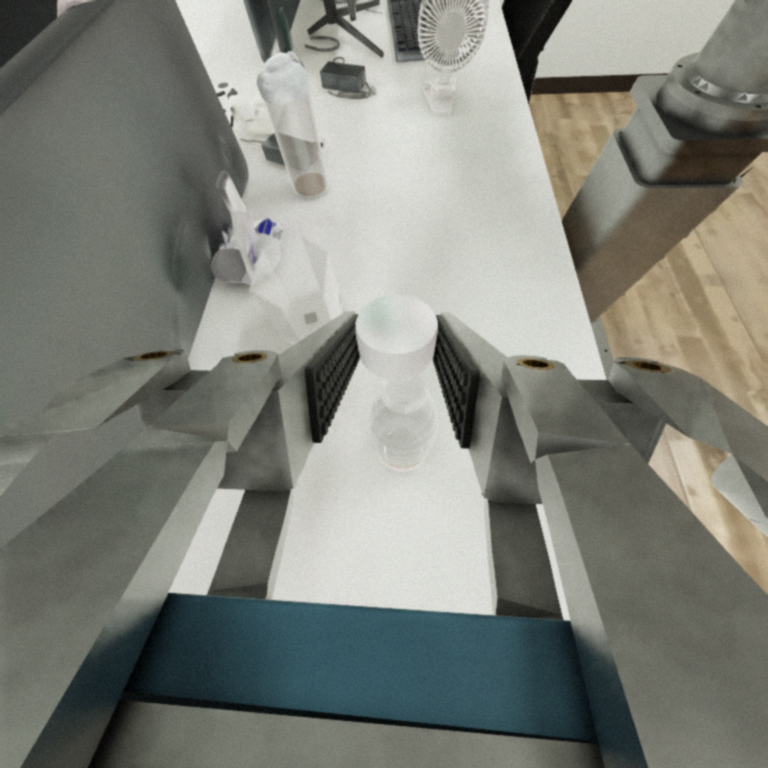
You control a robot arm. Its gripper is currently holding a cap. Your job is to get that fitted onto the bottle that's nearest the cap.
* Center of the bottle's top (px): (404, 383)
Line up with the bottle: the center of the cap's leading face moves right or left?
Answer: Right
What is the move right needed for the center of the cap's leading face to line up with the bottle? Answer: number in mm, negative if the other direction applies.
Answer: +4.6
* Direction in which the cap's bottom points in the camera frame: [0.03, 0.54, 0.84]
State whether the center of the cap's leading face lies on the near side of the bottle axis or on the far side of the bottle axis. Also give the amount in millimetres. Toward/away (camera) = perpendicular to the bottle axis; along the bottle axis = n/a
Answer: 0.0 mm
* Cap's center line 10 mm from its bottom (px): (396, 336)
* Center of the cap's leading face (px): (396, 351)
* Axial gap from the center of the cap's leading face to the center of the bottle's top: 36.6 mm
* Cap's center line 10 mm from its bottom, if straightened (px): (396, 339)
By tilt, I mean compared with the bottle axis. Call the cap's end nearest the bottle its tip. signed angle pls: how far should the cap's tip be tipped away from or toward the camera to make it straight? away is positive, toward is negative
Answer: +10°
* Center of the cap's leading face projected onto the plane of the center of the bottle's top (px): (396, 383)
